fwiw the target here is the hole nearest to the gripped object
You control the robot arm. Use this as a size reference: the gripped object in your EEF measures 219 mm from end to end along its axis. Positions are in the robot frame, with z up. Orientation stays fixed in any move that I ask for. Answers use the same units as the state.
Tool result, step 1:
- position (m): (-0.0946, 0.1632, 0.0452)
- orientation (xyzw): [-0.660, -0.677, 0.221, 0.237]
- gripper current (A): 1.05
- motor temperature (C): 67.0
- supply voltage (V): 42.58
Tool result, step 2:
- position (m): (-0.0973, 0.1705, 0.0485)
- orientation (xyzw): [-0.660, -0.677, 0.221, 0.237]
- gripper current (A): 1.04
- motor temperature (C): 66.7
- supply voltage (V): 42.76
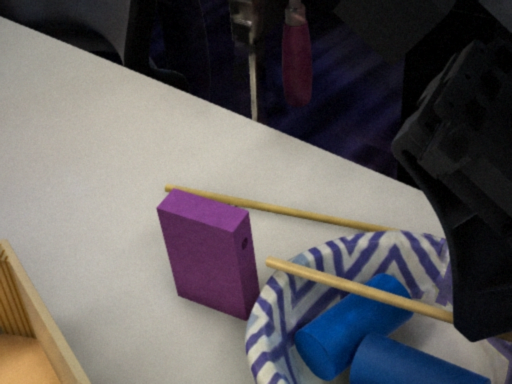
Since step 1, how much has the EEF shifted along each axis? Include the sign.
(-0.0027, 0.0073, 0.0033)

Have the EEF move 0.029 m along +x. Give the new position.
(-0.0683, 0.1705, 0.0485)
